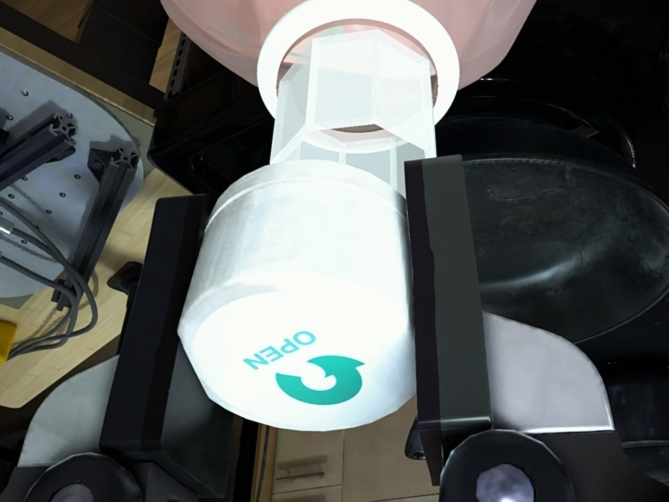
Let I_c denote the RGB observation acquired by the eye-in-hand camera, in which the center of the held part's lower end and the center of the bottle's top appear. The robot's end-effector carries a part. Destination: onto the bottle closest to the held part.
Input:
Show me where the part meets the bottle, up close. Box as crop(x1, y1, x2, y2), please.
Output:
crop(70, 0, 480, 410)
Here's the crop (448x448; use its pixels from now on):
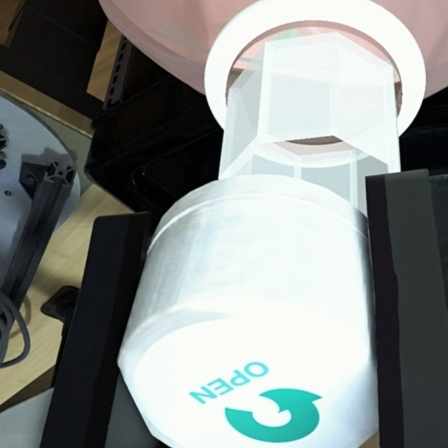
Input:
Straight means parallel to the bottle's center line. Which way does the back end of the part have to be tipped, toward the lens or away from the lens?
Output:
Away from the lens
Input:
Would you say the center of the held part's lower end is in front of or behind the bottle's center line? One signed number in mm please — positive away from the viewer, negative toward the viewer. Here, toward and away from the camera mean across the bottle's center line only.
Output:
4.8
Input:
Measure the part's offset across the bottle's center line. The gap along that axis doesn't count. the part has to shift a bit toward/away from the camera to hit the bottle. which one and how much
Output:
toward, 4.8 mm
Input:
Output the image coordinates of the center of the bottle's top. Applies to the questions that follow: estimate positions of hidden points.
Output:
(312, 193)
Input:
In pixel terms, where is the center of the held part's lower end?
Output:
(269, 270)
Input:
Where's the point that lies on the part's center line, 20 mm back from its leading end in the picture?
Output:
(256, 388)
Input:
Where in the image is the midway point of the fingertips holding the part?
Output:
(272, 234)
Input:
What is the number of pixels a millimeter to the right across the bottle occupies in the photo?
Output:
7.5
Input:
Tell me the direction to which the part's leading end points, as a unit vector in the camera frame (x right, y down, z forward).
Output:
[0.05, -0.67, 0.74]
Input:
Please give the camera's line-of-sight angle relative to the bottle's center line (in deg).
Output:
50.1 degrees
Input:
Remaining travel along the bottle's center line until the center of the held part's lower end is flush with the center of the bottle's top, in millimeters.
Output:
9.4 mm
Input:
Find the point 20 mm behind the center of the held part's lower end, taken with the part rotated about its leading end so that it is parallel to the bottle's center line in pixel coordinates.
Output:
(259, 411)
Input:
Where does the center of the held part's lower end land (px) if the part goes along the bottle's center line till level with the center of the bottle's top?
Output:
(273, 214)
